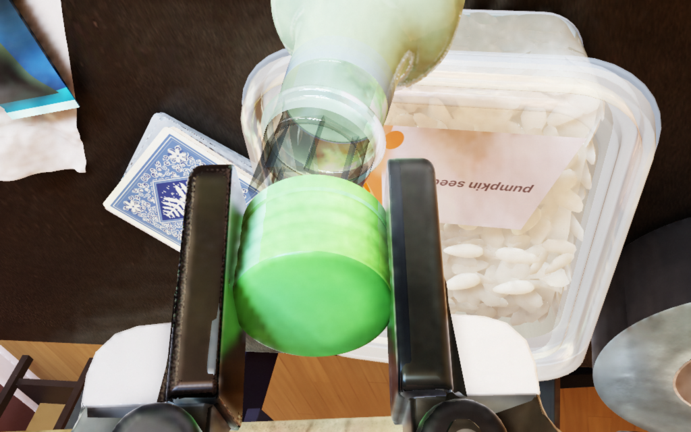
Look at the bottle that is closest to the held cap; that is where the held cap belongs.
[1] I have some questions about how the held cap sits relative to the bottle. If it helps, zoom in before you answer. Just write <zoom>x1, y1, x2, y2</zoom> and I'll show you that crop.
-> <zoom>180, 80, 440, 340</zoom>
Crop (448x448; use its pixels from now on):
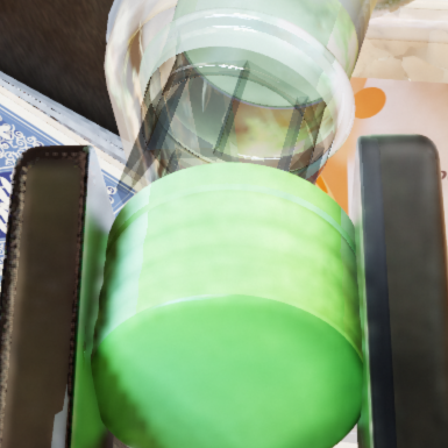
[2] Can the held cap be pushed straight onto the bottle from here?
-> Not yet. Tilt the held cap's back end 9 deg left and 10 deg away from the camera, pivoting on its leading end. Move the held cap 0.40 cm left and 0.39 cm away from the camera. Then push it straight on.
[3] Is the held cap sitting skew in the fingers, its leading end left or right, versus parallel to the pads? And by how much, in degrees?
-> right, 1 deg
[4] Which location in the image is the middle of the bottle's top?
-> (209, 212)
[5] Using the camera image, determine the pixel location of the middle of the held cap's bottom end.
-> (234, 259)
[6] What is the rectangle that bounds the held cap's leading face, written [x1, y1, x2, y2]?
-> [106, 160, 361, 345]
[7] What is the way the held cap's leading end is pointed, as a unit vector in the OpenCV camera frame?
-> [0.00, -0.67, 0.74]
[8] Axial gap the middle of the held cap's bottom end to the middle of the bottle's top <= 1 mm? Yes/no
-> no
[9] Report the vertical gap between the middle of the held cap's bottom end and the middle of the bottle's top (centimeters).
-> 0.81 cm
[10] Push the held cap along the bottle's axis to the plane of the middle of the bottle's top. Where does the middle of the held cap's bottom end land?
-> (252, 201)
